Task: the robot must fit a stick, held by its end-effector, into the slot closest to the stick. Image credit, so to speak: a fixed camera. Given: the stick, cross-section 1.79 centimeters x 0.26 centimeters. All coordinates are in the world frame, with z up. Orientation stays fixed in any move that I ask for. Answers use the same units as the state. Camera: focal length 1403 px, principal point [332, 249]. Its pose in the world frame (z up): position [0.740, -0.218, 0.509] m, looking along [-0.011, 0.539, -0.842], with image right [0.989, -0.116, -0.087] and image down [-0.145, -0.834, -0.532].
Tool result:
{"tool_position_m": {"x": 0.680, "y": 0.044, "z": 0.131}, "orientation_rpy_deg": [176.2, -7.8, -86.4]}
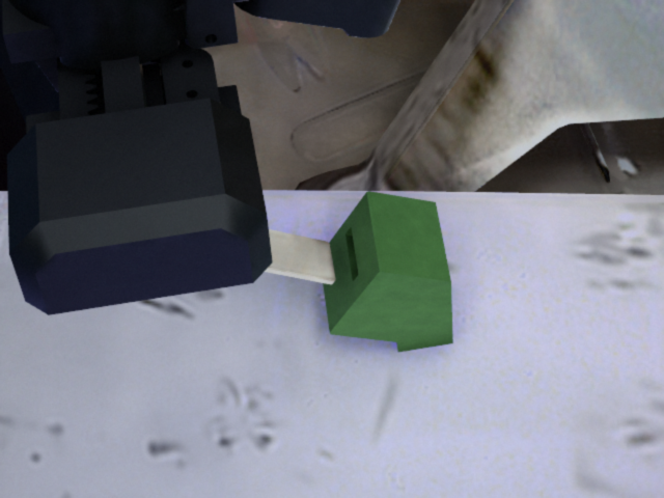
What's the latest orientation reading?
[176.2, -7.8, -86.4]
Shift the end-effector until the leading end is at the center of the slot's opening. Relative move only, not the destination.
{"x": 0.007, "y": 0.002, "z": 0.002}
